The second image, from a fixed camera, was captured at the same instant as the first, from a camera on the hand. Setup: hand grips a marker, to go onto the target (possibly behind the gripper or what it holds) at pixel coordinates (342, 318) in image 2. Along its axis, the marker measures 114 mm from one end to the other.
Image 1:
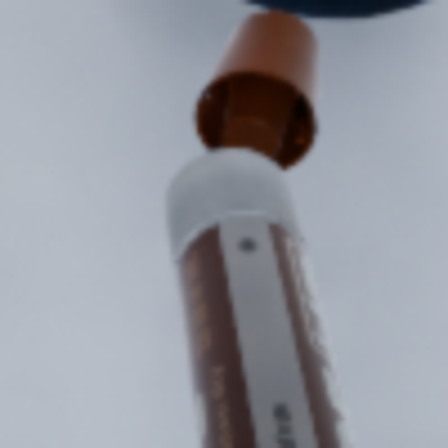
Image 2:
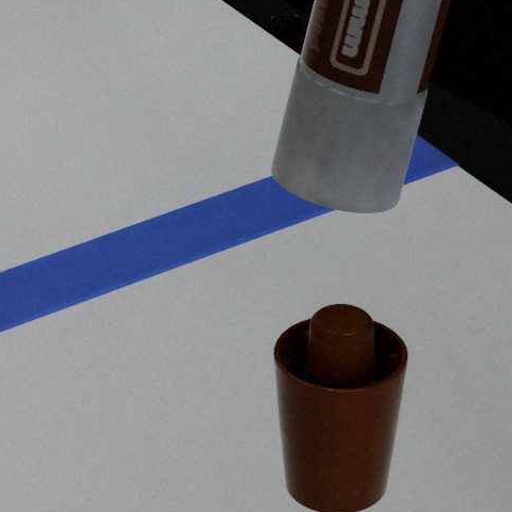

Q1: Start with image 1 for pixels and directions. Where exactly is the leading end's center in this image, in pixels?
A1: x=228, y=202

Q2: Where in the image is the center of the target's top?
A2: x=249, y=143

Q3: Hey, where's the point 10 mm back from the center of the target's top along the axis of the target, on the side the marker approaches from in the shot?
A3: x=239, y=180

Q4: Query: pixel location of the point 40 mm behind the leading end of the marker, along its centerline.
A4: x=264, y=387

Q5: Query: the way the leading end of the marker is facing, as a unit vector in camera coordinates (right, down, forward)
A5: [0.00, -0.67, 0.74]

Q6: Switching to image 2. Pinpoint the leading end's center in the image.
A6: x=334, y=185

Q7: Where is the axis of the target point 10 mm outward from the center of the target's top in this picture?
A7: x=344, y=258

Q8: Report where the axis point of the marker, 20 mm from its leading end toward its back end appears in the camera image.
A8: x=369, y=49

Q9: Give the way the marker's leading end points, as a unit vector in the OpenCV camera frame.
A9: [-0.24, 0.88, 0.41]

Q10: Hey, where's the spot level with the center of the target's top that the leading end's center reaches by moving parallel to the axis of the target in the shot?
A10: x=331, y=307

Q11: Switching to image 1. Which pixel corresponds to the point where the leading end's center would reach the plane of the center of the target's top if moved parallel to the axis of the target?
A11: x=250, y=125

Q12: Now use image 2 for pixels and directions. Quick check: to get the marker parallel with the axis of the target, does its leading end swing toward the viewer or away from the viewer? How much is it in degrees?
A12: away, 10°

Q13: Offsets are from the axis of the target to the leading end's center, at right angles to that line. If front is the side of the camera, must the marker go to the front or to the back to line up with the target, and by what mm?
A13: To the front, 3 mm.

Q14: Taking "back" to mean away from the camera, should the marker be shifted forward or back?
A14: forward

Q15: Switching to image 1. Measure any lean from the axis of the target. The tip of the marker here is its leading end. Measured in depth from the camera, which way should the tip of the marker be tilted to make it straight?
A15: Toward the camera

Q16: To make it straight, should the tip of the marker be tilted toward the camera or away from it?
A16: The tip should be tilted 6° toward the camera.
